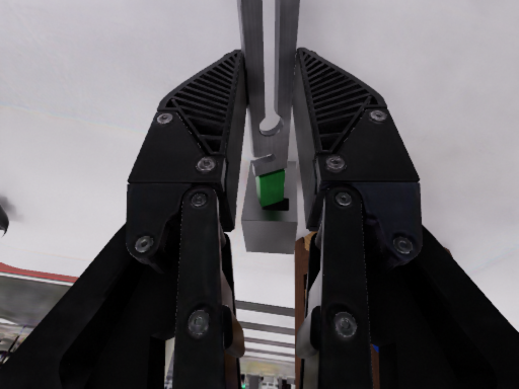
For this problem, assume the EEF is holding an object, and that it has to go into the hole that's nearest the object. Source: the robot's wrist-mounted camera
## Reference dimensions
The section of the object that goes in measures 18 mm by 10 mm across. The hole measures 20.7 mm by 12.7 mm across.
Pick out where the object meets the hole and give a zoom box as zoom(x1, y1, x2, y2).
zoom(200, 120, 310, 230)
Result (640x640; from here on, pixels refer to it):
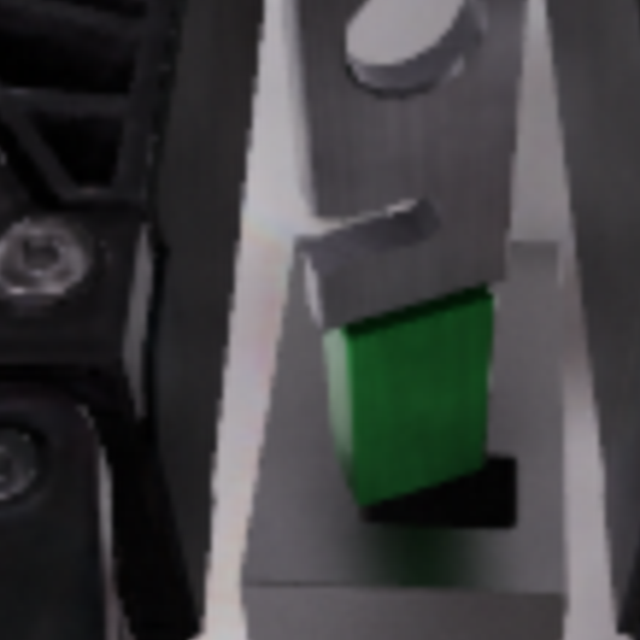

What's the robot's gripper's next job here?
Swing the object's back end 7° to the far side, pivoting on its leading end. Turn it 24° clockwise, as seen from its back end. Shift the object 4.0 mm right and 1.7 mm to the near side. Then slide it straight in.

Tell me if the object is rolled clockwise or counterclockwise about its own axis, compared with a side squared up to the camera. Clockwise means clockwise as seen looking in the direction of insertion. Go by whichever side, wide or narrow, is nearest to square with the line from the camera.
Counterclockwise
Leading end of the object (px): (409, 461)
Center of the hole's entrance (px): (439, 489)
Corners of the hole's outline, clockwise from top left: (365, 449), (518, 455), (517, 530), (358, 523)
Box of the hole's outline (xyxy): [358, 449, 518, 530]
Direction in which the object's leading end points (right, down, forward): [0.04, 0.57, 0.82]
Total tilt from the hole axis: 7°
